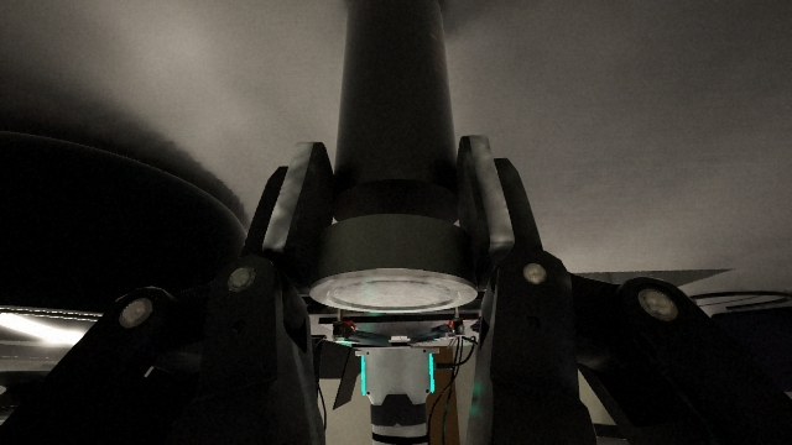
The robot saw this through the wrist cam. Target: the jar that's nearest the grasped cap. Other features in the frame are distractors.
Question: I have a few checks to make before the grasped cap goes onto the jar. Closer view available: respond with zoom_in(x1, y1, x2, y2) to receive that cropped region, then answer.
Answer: zoom_in(290, 120, 560, 390)
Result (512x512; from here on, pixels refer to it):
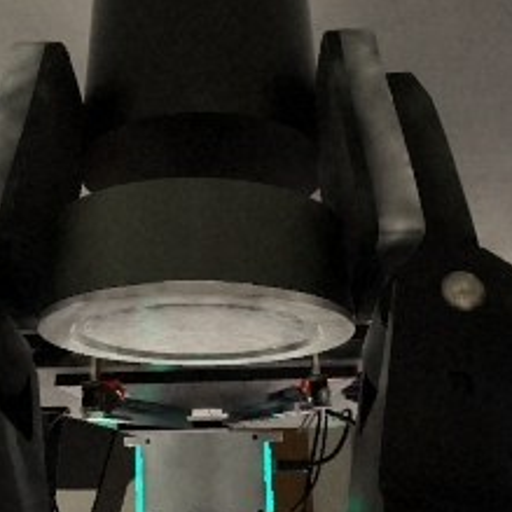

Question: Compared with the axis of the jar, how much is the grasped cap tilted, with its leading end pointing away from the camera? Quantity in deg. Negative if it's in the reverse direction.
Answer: 1

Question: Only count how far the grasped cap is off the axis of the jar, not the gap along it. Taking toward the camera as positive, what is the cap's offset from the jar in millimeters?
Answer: 9.5 mm

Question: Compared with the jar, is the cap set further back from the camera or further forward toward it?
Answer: Further forward

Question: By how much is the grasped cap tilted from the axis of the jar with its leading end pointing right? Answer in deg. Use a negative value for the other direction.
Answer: 1

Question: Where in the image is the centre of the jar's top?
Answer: [203, 178]

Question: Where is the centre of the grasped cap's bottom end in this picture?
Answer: [196, 244]

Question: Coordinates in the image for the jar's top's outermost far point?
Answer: [203, 225]

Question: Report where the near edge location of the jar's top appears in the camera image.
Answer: [203, 111]

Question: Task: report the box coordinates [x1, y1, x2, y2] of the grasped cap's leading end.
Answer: [47, 177, 345, 287]

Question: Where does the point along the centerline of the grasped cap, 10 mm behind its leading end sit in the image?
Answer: [196, 316]

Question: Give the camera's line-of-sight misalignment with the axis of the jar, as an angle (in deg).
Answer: 64

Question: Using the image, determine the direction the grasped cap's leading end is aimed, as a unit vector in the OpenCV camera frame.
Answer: [0.00, -0.90, 0.44]

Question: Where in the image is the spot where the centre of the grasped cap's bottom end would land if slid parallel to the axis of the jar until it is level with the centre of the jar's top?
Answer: [196, 150]

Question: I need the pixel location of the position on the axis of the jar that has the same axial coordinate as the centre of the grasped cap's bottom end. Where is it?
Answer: [204, 265]
